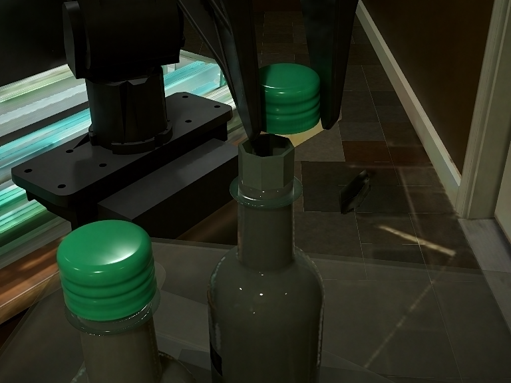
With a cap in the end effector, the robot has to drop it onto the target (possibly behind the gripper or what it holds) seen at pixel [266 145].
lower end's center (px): (284, 118)
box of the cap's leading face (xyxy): [249, 102, 319, 135]
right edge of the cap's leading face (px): (320, 117)
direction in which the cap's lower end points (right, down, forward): [0.04, 0.83, 0.56]
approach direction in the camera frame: [0.01, 0.86, 0.52]

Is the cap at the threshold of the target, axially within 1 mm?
no
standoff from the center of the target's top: 6.7 mm
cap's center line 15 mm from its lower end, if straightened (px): (285, 78)
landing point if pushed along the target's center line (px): (284, 134)

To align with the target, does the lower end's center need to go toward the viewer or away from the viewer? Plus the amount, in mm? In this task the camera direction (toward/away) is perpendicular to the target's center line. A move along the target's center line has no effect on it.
toward, 8.9 mm

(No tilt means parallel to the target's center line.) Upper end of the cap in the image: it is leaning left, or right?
left
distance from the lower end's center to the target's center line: 11.0 mm
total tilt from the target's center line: 4°
